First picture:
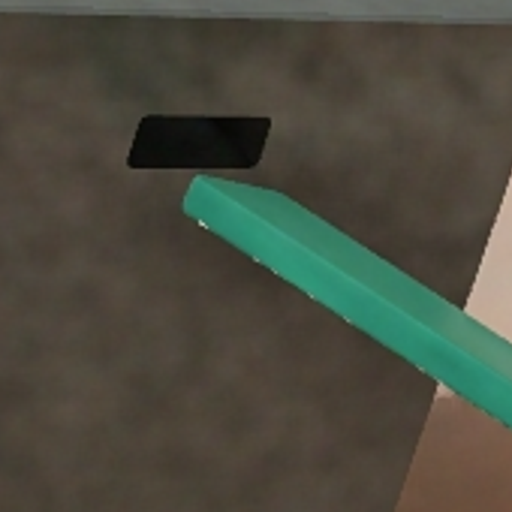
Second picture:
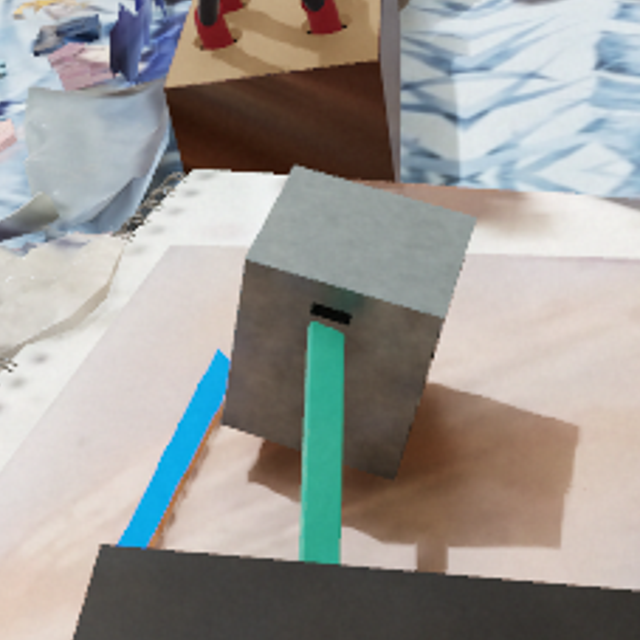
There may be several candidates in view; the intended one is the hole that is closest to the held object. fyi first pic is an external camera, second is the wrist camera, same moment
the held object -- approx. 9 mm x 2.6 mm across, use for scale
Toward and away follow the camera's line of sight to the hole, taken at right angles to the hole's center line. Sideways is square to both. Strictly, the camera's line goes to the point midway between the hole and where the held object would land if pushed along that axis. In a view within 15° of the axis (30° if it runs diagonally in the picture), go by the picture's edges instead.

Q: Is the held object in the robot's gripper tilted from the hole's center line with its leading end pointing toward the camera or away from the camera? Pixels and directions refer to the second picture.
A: away

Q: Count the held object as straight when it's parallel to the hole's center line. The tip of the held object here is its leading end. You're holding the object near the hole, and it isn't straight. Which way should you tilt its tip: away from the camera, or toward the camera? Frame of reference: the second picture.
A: toward

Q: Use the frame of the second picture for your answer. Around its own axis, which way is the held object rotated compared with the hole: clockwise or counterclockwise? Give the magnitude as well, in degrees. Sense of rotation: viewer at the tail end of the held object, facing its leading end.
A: 15 degrees clockwise

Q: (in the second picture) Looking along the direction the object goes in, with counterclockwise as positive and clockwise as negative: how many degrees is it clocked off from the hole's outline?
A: -15°

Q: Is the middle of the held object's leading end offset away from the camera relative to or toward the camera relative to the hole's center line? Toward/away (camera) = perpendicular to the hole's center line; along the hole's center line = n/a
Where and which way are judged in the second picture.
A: away

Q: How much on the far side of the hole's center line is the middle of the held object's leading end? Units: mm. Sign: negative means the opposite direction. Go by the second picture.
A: 1.8

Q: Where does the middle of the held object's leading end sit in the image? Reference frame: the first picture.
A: (223, 196)

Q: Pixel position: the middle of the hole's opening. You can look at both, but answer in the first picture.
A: (199, 142)

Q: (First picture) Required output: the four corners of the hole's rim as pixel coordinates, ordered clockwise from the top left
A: (140, 115), (274, 116), (257, 168), (124, 168)

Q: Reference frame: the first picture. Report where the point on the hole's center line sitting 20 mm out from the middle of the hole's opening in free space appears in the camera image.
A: (356, 302)

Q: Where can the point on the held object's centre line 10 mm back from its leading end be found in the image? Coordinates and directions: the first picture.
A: (332, 267)

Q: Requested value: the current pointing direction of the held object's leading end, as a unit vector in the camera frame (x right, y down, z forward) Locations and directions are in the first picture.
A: [-0.71, -0.43, 0.55]

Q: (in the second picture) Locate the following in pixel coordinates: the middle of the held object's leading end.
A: (326, 329)

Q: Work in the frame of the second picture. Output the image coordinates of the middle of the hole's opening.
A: (330, 314)

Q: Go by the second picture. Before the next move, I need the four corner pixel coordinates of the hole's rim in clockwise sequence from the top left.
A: (312, 302), (352, 314), (349, 325), (309, 313)

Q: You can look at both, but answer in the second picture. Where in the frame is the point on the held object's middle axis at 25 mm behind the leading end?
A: (324, 399)

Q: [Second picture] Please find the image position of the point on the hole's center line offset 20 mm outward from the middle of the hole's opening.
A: (308, 366)

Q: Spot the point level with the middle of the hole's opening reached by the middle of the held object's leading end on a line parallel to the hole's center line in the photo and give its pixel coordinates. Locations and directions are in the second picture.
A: (330, 319)

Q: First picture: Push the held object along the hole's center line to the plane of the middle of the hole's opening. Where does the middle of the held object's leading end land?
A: (195, 166)

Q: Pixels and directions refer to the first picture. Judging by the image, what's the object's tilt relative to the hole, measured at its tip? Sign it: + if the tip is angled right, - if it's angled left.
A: -10°

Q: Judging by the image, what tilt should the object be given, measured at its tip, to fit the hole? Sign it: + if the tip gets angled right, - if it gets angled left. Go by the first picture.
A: 10°
